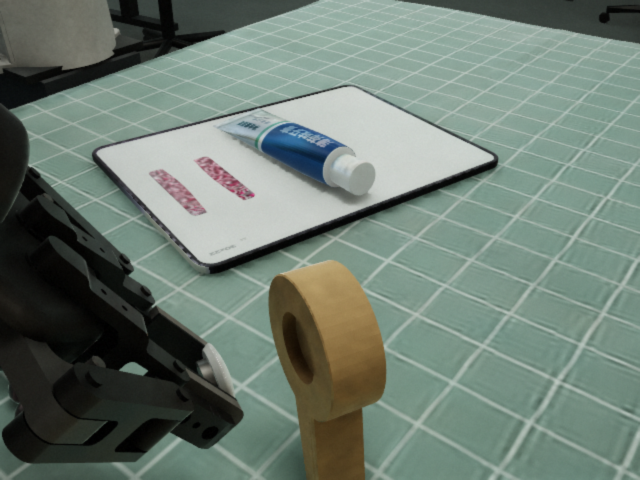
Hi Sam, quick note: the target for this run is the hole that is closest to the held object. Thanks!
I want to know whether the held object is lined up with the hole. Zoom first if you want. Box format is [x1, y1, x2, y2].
[190, 260, 380, 450]
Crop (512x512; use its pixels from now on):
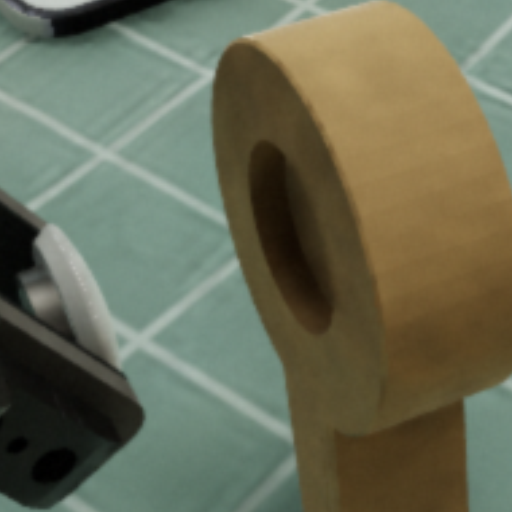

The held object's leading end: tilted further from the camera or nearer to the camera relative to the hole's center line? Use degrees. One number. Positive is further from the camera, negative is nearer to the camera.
-5

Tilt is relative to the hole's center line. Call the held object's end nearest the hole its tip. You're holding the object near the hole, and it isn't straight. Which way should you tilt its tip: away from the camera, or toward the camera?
away

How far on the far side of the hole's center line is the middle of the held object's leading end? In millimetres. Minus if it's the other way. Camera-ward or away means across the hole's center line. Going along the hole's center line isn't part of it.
3.8

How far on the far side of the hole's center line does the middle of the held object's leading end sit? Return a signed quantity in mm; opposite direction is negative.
3.8

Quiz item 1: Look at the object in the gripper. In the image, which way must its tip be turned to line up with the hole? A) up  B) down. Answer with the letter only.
B

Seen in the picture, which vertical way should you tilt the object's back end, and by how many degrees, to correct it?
Up, 4°

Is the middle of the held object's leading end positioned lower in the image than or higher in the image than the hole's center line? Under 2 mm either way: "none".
none
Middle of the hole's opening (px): (289, 237)
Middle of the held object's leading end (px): (104, 306)
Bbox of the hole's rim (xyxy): [248, 140, 333, 335]
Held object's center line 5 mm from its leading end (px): (73, 319)
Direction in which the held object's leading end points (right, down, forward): [0.89, -0.32, 0.31]
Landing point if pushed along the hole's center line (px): (284, 247)
